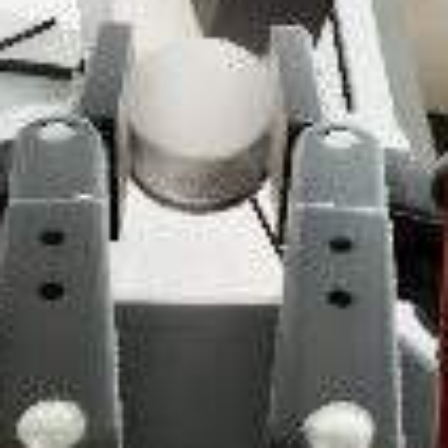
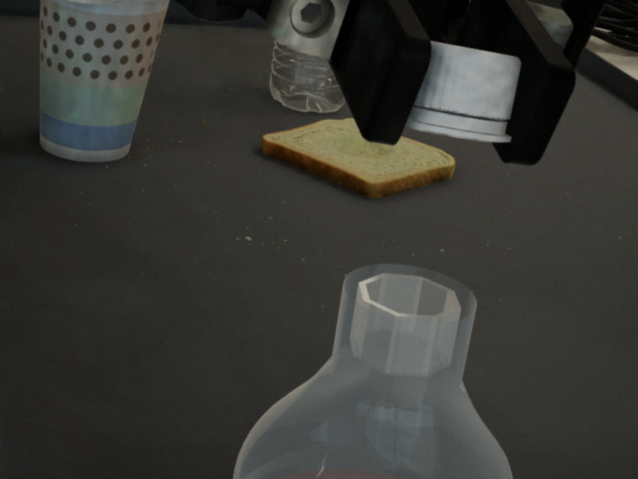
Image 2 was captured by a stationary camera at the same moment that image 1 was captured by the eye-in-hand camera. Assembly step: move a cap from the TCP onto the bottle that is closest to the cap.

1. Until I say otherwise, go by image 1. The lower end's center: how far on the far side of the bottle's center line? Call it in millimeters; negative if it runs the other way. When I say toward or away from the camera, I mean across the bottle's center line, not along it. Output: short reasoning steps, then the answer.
Image 1: lower end at (198,149), bottle at (174,275)
Image 2: lower end at (439,130), bottle at (409,295)
Let g be the gap along the axis, d the offset away from image 1's camera, and s the offset to the right in image 1
s ≈ -0.1 mm
In image 1 it looks 22.6 mm out along the axis: 0.63 g + 0.77 d = 22.6
In image 2 it looks 32.3 mm out along the axis: 0.91 g - 0.39 d - 0.12 s = 32.3
Solving: g = 35.6 mm, d = 0.2 mm
Answer: 0.2
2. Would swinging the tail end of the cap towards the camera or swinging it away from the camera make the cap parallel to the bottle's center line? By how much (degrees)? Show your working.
Lower end at (198,149)
10 mm back along its center line: (200,116)
If it were straight, that would be at (206,108)
The difference has a component of 8.7 px towards the camera
At about 3.91 px/mm, that's 8.7 / 3.91 = 2.2 mm
Its tail end leans asin(2.2 / 10) = 13° that way, so its lower end points away from the camera
Answer: 13° away
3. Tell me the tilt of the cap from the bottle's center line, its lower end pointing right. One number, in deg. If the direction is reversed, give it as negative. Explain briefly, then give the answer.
Lower end at (198,149)
10 mm back along its center line: (200,116)
If it were straight, that would be at (206,108)
The difference has a component of 5.0 px left
At about 5.9 px/mm, that's 5.0 / 5.9 = 0.8 mm
Its tail end leans asin(0.8 / 10) = 5° that way, so its lower end points right
Answer: 5
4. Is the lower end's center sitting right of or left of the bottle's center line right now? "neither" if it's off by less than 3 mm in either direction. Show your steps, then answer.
Lower end at (198,149), bottle at (174,275)
Gap along the axis ≈ 35.4 mm
Pushed straight on, it lands at (174,274)
Its miss has a component of 0.5 px left
Scale that way ≈ 4.96 px/mm
Offset = 0.5 / 4.96 = 0.1 mm
Answer: neither
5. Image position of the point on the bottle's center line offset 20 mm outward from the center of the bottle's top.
(187,208)
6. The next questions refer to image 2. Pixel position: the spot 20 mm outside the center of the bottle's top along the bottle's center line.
(425,204)
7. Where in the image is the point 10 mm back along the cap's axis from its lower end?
(449,79)
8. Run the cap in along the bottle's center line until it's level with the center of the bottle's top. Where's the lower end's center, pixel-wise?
(410,295)
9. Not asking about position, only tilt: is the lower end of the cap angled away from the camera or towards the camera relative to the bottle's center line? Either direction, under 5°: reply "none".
towards
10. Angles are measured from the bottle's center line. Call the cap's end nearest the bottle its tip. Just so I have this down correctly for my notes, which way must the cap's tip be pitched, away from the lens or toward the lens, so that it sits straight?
Away
